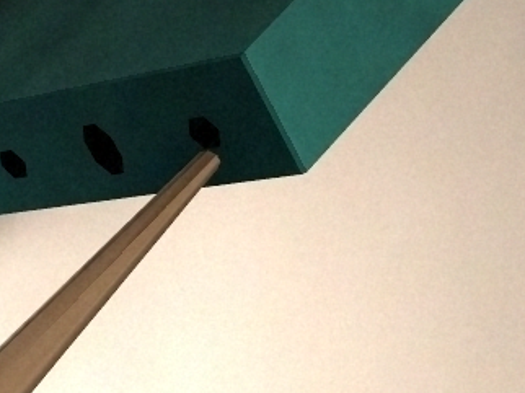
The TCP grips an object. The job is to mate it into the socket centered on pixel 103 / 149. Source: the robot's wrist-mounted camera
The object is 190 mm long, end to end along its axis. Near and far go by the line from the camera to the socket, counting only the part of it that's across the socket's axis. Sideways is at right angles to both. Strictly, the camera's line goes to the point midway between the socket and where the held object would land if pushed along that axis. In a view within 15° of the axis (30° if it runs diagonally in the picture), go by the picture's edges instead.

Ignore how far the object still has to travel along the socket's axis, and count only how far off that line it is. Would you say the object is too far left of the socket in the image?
No
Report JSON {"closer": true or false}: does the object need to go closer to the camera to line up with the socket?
{"closer": false}
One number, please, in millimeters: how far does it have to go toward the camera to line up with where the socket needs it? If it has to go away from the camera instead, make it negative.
-23 mm
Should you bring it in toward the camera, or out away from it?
Out away from it
